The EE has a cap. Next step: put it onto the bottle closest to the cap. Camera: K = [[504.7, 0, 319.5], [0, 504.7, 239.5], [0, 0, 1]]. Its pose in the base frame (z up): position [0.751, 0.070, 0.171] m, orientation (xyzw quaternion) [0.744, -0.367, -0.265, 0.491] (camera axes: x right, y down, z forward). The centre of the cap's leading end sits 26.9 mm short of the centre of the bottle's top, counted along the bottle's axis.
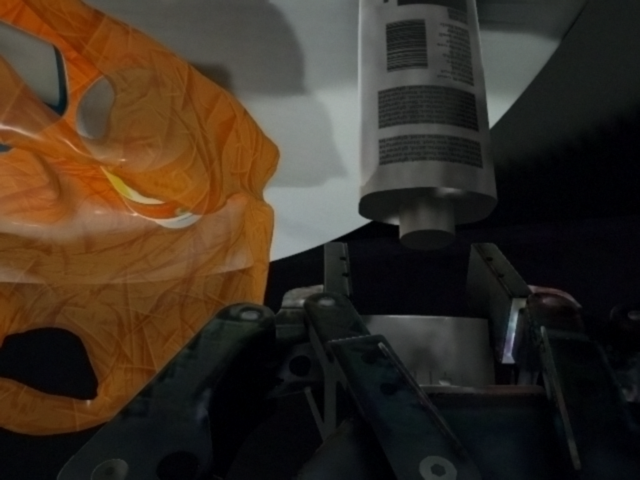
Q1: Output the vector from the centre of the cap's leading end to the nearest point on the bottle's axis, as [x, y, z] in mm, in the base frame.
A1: [4.1, -4.2, 0.0]
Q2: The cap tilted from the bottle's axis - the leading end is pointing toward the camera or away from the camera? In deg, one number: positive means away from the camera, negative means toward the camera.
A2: -7
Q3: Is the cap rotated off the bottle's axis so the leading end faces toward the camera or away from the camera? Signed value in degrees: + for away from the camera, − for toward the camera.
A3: -7
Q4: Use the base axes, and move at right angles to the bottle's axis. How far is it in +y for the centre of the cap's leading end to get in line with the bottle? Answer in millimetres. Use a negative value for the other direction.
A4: -4.2
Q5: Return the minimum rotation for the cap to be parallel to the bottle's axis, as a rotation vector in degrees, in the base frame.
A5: [-4, 5, 0]
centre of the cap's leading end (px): (412, 320)
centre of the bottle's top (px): (427, 240)
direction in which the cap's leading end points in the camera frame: [0.02, -0.96, 0.26]
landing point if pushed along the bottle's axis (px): (409, 240)
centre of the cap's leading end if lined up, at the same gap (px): (431, 320)
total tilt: 7°
